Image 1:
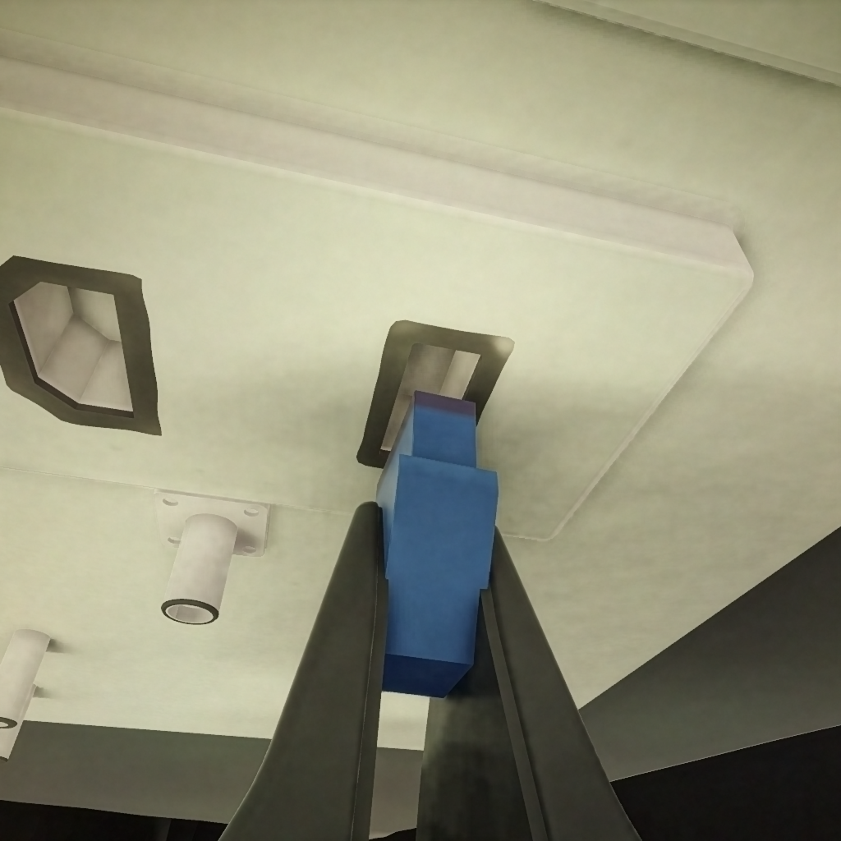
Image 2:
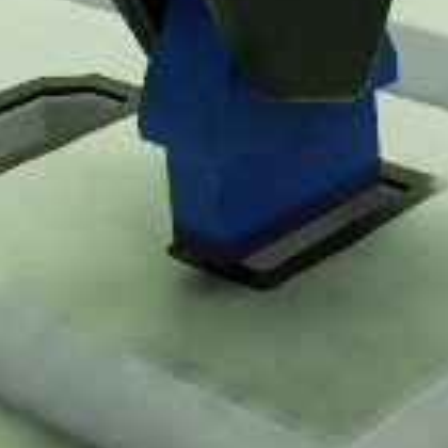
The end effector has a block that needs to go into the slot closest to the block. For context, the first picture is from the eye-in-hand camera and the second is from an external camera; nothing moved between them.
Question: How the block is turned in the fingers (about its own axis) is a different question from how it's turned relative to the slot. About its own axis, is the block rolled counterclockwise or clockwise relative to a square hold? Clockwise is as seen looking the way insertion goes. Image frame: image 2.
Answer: Clockwise

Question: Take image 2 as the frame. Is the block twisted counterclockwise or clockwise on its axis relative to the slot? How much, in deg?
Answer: Clockwise, 2°

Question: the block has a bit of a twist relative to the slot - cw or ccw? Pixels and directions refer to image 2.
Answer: cw

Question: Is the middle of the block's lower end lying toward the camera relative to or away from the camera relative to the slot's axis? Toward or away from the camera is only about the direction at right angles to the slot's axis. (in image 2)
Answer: Toward

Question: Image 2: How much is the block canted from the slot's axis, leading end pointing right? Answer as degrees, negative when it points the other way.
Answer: 1

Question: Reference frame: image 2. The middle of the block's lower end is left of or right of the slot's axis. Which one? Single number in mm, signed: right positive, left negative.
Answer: -2.5

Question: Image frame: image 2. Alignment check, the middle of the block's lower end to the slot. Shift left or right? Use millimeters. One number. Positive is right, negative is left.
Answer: 2.5
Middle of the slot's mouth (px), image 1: (426, 409)
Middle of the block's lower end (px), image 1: (422, 447)
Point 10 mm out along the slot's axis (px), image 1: (425, 484)
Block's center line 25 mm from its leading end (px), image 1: (413, 668)
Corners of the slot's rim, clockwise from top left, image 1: (412, 341), (484, 354), (436, 464), (377, 455)
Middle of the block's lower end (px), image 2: (280, 213)
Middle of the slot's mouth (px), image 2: (310, 216)
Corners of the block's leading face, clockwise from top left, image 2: (173, 244), (328, 164), (383, 183), (228, 267)
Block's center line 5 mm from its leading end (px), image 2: (276, 158)
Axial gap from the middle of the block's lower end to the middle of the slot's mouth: 2.1 mm
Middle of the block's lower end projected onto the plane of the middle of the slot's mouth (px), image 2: (282, 236)
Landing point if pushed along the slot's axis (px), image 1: (422, 433)

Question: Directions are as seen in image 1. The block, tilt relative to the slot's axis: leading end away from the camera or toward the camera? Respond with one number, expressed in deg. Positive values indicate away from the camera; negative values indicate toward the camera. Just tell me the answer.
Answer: 0

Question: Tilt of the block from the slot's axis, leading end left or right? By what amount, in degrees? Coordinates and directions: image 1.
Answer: Right, 1°
